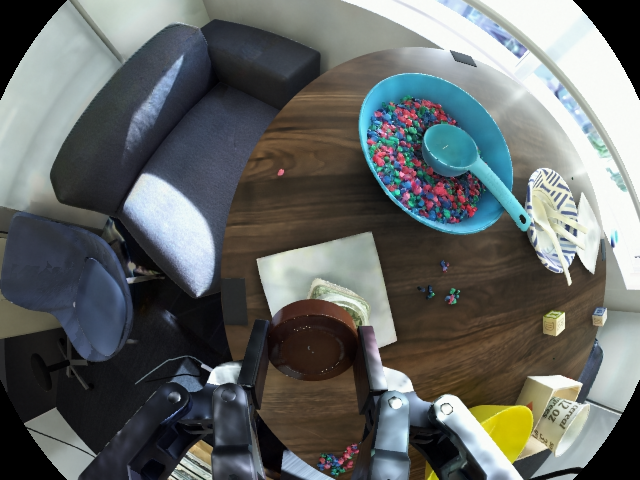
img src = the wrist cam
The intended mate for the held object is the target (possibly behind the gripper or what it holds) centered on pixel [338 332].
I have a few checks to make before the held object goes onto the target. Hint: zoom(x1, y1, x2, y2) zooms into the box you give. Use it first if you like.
zoom(220, 230, 420, 430)
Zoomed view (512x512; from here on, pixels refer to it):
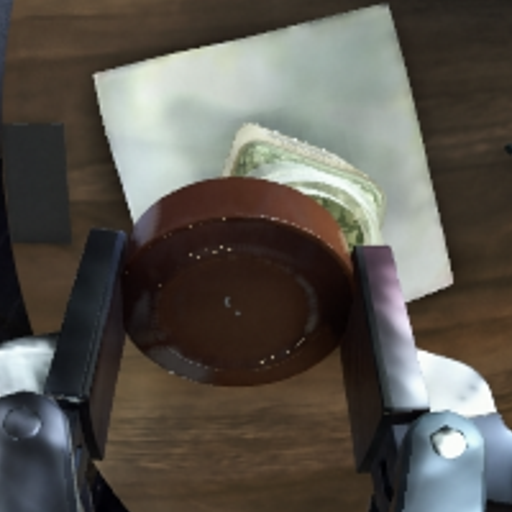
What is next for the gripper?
Tilt the held object's tail end 5° right and 23° toward the camera, pivoting on its leading end. Move the held object 13.9 mm right and 6.0 mm away from the camera. Then push it straight on.
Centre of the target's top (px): (303, 262)
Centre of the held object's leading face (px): (236, 271)
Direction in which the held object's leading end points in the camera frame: [-0.04, -0.30, 0.95]
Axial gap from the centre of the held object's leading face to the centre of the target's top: 15.7 mm
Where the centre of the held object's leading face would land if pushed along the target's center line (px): (236, 251)
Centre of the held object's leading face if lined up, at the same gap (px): (312, 283)
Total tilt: 23°
